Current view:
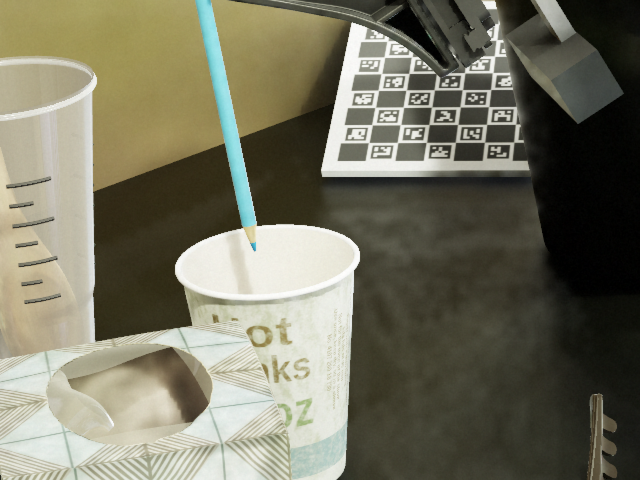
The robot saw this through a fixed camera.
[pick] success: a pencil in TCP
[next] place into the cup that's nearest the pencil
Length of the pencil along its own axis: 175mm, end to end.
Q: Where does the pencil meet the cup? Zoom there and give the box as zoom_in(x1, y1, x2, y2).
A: zoom_in(140, 110, 460, 430)
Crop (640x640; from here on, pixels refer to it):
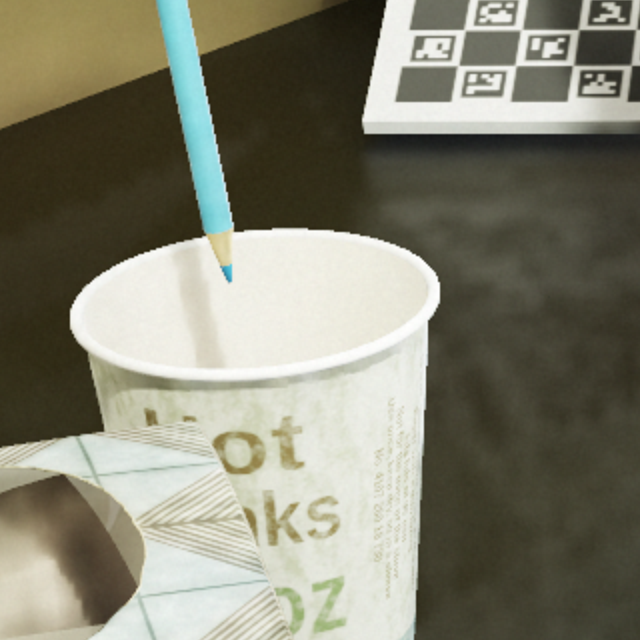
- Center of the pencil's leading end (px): (230, 283)
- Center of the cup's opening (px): (254, 297)
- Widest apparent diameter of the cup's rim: 348 px
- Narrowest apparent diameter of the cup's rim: 133 px
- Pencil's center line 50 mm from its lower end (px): (189, 90)
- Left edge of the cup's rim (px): (80, 313)
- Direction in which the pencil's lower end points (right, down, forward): [0.18, 0.91, 0.37]
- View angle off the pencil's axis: 68.2°
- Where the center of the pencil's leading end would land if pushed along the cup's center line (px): (231, 301)

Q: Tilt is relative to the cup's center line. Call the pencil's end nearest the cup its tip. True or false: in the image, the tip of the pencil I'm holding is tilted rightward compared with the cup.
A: True

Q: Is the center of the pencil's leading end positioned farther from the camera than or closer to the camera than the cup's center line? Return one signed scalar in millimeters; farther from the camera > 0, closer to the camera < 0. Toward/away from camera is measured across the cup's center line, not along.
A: -1.0
